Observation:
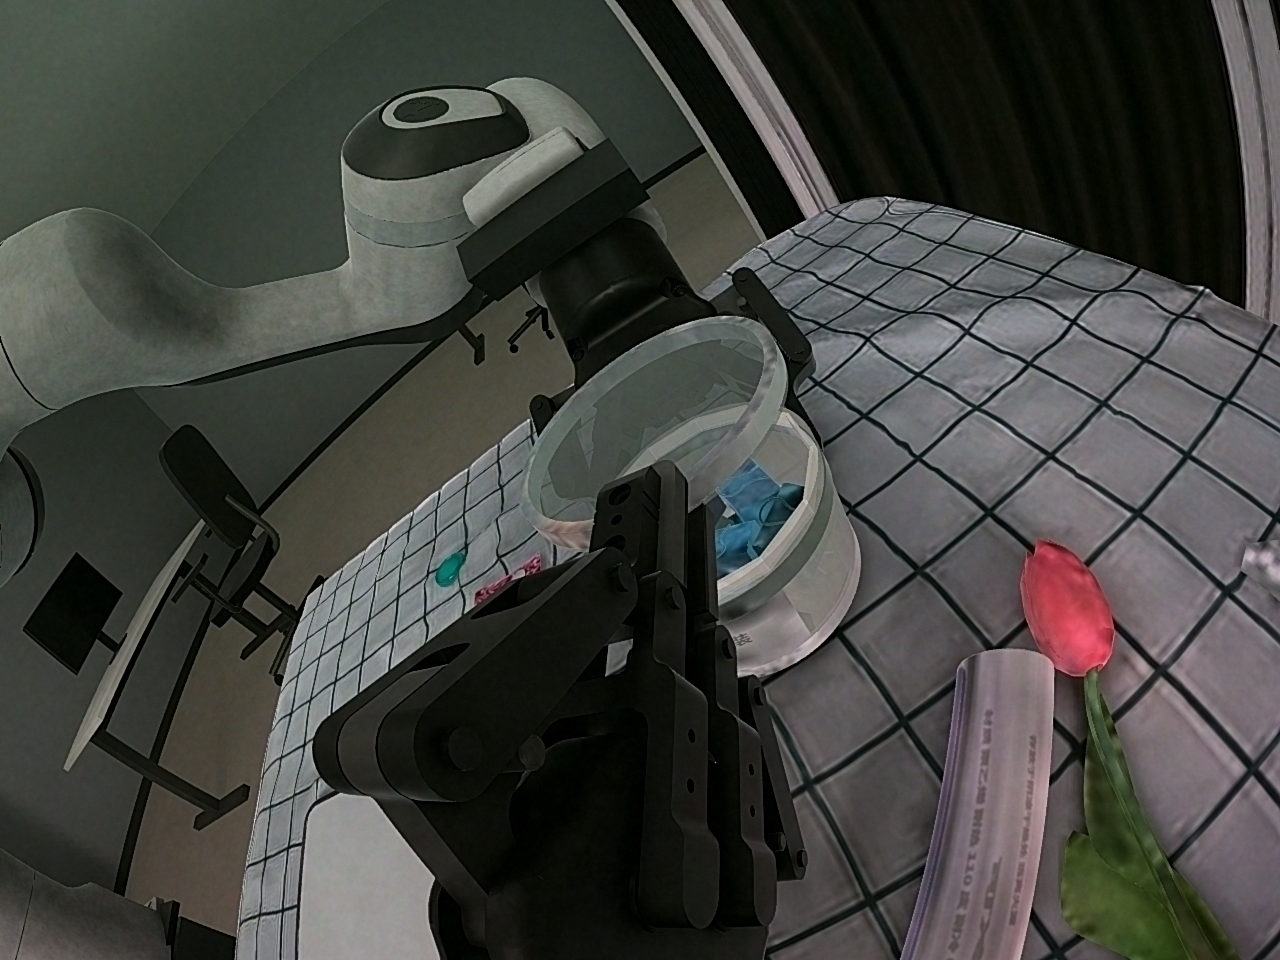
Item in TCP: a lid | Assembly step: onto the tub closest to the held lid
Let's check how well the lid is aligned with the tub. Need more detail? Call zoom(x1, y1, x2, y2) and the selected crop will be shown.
zoom(480, 240, 940, 700)
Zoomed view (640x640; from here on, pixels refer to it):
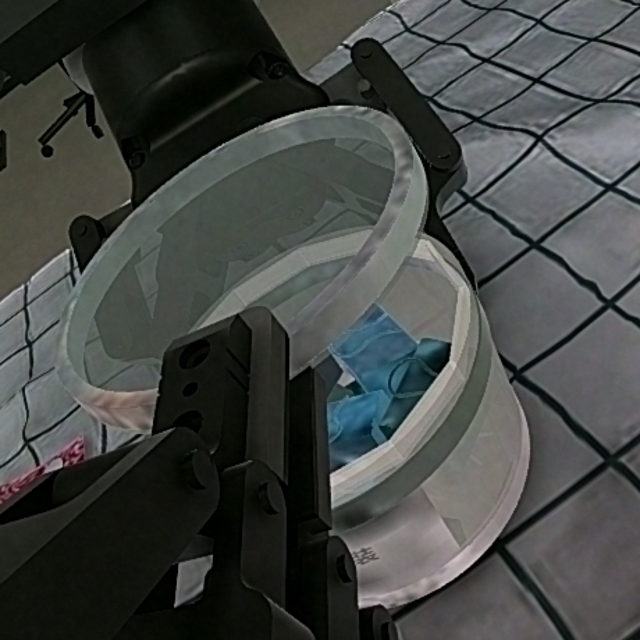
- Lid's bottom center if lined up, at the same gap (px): (236, 263)
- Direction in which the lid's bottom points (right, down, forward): [0.54, 0.65, 0.53]
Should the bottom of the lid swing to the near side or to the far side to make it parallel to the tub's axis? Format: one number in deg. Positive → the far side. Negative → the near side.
+1
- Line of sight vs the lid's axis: 61°
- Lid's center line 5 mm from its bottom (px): (227, 251)
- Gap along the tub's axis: 34 mm
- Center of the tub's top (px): (302, 351)
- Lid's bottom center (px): (238, 265)
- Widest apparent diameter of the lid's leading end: 414 px
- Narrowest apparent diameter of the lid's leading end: 207 px
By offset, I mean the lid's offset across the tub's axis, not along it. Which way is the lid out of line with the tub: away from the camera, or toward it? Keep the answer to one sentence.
It is out of line toward the camera.
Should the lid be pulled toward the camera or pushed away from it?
pushed
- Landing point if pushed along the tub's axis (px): (304, 353)
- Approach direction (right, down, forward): [0.54, 0.65, 0.54]
